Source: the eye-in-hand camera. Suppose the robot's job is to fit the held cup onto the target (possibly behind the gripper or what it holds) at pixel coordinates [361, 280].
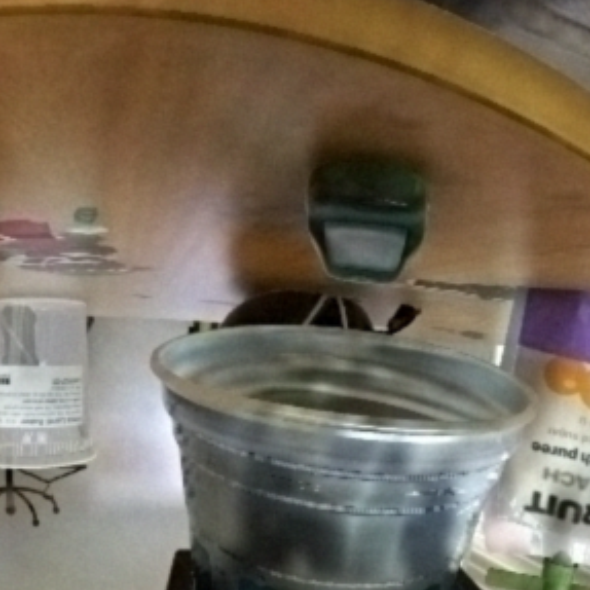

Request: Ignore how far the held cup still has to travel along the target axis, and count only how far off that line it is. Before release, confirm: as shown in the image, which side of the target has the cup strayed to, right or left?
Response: Left

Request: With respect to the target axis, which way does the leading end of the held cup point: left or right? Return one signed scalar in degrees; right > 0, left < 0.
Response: 0

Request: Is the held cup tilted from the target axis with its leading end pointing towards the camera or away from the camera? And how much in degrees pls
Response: Towards, 13°

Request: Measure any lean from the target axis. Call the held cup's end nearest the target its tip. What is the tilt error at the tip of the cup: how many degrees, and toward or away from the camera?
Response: 13° toward the camera
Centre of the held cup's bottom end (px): (347, 355)
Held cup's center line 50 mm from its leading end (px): (326, 529)
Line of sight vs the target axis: 80°
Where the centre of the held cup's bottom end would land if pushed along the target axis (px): (353, 279)
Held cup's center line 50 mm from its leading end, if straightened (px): (325, 546)
